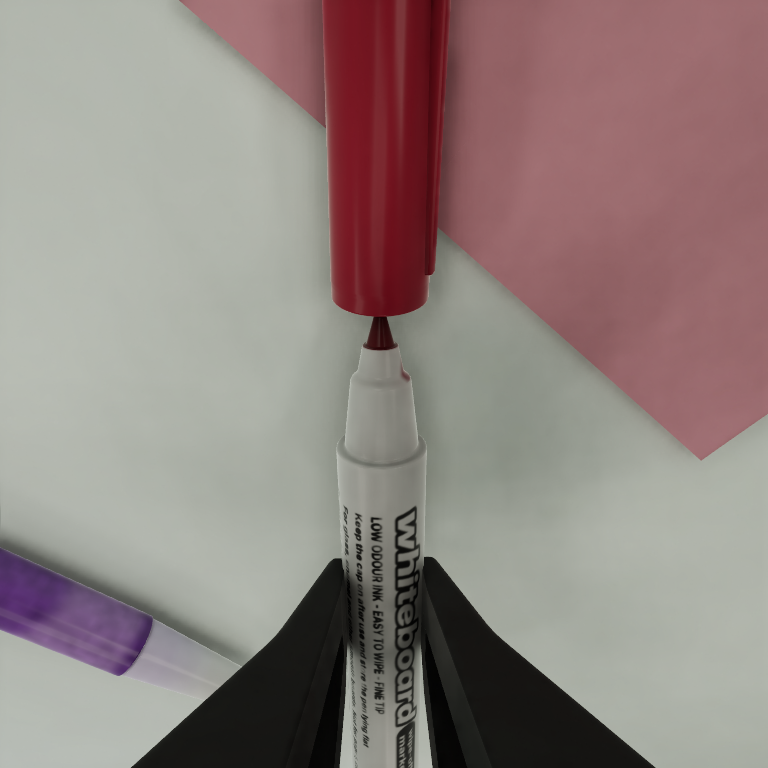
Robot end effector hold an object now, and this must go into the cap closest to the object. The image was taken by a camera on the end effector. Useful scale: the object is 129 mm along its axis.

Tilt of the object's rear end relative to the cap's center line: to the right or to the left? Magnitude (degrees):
right, 1°
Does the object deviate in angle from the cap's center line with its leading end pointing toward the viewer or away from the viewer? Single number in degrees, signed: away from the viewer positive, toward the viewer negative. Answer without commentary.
11
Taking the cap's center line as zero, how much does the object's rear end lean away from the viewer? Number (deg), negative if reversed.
-11
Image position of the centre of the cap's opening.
(380, 296)
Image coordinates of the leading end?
(379, 308)
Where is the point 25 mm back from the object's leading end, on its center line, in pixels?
(381, 444)
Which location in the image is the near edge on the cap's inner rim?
(380, 314)
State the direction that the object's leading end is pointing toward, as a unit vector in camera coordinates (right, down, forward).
[-0.01, -0.93, -0.38]
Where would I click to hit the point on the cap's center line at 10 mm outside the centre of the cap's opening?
(380, 350)
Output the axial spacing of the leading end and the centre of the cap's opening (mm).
2 mm
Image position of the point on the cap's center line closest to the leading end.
(380, 308)
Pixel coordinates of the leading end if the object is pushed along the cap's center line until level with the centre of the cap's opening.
(379, 296)
